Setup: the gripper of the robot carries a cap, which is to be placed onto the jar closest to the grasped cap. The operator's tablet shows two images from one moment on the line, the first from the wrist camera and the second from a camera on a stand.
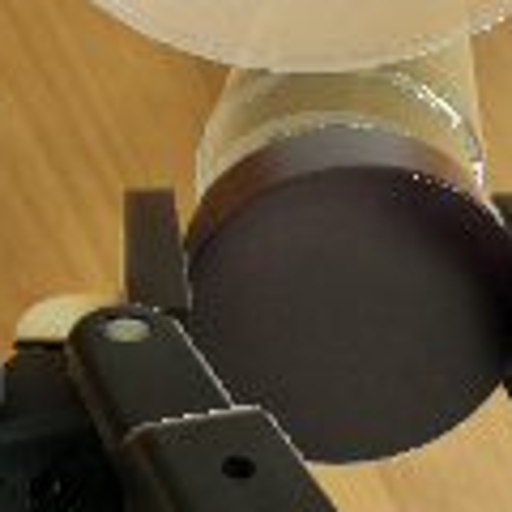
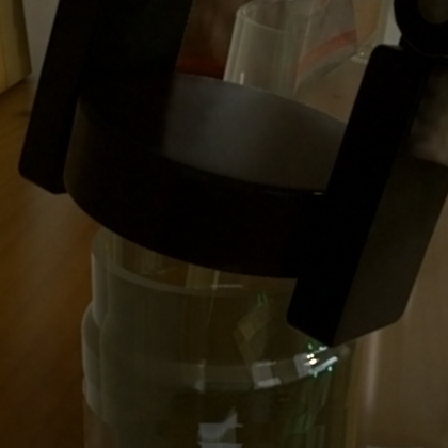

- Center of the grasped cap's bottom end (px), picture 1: [336, 275]
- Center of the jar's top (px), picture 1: [335, 233]
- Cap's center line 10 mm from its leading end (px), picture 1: [349, 317]
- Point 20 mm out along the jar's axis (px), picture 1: [328, 325]
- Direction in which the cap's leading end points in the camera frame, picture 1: [-0.03, -0.42, 0.91]
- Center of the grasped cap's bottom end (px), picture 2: [220, 204]
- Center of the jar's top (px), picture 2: [225, 242]
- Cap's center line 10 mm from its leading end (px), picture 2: [236, 139]
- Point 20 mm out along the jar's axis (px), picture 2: [227, 108]
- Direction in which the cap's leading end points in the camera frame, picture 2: [-0.25, 0.90, 0.37]
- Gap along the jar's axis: 6.6 mm
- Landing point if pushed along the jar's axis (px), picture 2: [219, 248]
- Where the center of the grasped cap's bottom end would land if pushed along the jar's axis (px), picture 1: [338, 247]
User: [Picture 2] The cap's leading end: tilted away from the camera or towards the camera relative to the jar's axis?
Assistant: Away
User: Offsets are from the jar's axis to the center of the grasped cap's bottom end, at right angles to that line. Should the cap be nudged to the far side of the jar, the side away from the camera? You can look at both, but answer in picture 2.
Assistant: Yes
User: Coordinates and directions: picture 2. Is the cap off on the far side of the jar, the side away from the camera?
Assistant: No
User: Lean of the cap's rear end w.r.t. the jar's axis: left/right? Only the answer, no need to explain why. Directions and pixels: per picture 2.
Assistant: Right
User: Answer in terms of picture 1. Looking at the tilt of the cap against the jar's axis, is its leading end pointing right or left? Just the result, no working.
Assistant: Left
